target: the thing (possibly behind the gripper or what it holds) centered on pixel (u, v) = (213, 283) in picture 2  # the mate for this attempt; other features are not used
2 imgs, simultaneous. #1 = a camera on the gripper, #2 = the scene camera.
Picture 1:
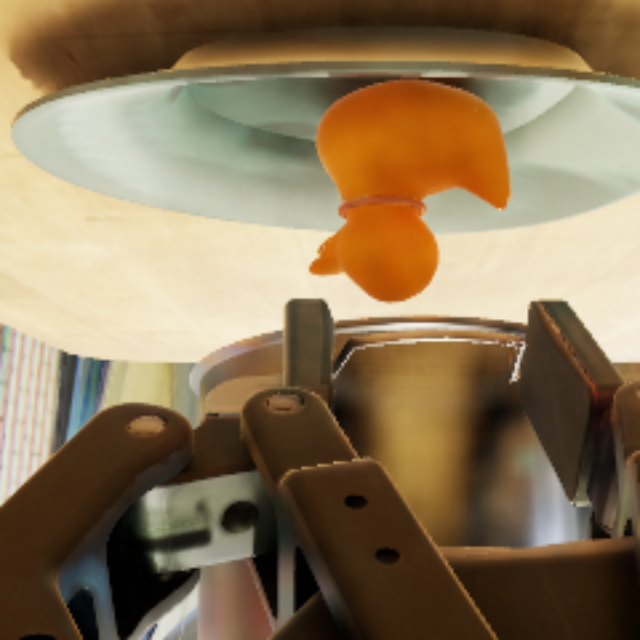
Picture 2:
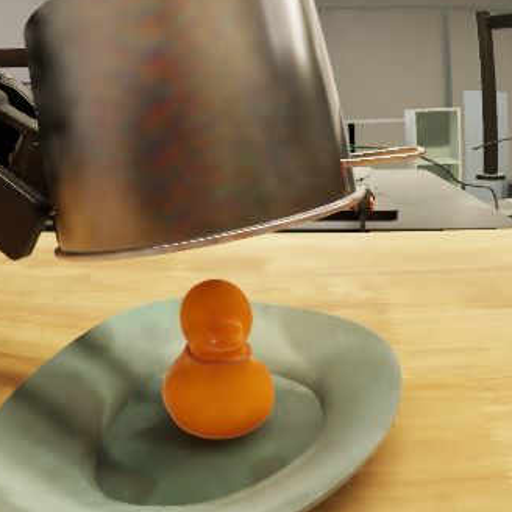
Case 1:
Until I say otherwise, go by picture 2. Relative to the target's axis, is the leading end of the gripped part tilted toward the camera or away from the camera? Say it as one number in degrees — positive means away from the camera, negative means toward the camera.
-4

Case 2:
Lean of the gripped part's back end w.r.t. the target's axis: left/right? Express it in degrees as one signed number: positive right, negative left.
-9
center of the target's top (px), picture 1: (392, 297)
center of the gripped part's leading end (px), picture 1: (391, 378)
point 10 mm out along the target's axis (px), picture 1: (392, 338)
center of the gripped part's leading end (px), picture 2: (209, 222)
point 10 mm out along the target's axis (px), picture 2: (212, 253)
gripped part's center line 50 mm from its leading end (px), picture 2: (176, 64)
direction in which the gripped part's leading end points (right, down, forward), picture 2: [0.20, 0.98, 0.04]
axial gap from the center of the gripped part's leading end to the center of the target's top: 19.9 mm
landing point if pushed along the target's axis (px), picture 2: (212, 284)
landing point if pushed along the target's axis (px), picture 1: (390, 296)

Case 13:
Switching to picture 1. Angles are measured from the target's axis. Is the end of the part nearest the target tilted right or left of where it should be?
left
